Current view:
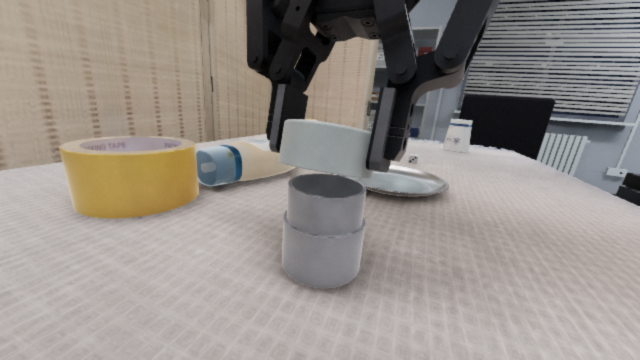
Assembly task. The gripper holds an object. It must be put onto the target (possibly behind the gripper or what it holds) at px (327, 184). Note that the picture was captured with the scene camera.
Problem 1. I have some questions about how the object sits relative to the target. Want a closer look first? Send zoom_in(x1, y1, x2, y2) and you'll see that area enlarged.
zoom_in(270, 110, 410, 250)
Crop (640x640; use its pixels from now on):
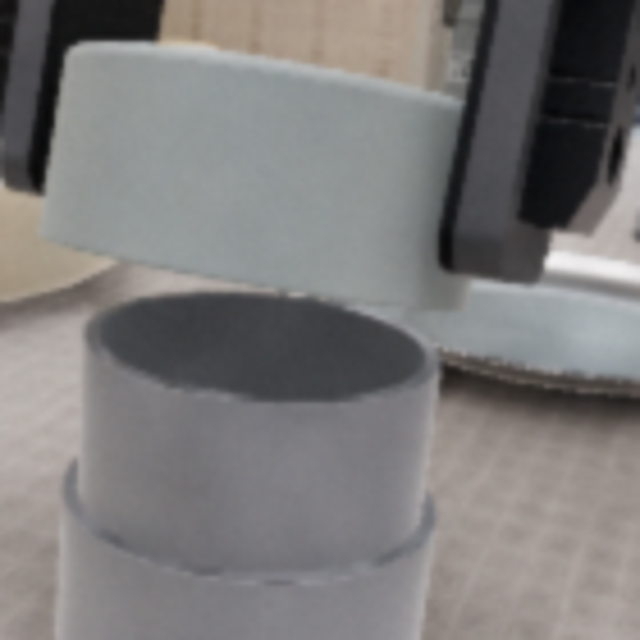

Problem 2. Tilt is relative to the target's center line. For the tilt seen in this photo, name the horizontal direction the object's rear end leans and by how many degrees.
Right, 5°

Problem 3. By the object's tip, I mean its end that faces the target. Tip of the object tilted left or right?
Left

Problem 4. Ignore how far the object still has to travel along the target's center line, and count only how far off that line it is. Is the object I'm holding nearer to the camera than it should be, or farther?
It's nearer than it should be.

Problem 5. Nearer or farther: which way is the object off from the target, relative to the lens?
Nearer

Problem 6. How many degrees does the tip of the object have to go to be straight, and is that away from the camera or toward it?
11°, away from the camera

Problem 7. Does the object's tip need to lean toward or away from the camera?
It needs to lean away from the camera.

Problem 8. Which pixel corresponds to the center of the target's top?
[261, 338]

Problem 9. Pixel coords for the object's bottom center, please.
[251, 271]

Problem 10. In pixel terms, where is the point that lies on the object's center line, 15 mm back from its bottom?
[273, 147]

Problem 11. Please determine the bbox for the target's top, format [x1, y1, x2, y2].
[83, 290, 442, 403]

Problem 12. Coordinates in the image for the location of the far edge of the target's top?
[264, 291]

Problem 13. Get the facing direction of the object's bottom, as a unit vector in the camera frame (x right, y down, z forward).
[-0.17, 0.98, 0.10]

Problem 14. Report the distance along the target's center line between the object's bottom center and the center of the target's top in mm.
9.7 mm

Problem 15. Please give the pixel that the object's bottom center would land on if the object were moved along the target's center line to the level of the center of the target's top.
[245, 347]

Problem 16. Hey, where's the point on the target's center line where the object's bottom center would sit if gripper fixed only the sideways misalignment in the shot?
[268, 264]

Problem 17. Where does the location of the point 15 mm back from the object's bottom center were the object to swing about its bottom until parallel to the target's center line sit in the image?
[261, 147]
